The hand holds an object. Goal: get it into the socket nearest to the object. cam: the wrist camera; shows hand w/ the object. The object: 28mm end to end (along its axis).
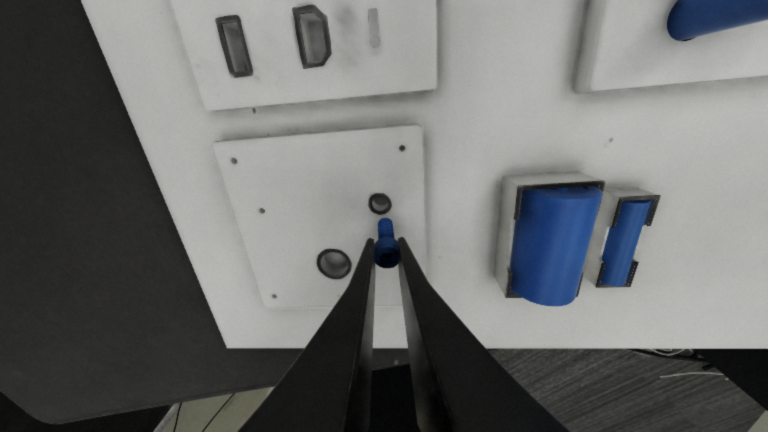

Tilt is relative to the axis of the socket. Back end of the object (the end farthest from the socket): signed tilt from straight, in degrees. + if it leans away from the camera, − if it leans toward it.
7.8°

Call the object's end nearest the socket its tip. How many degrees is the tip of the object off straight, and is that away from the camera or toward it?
7.8°, toward the camera

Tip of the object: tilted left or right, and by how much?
Left by 6.6°

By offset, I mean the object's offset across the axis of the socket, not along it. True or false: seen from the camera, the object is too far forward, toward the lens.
False

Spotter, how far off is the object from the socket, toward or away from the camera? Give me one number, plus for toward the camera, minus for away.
-8.7 mm

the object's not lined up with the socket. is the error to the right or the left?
to the right

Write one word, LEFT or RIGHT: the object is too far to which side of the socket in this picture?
RIGHT

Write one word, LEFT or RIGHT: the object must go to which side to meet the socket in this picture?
LEFT
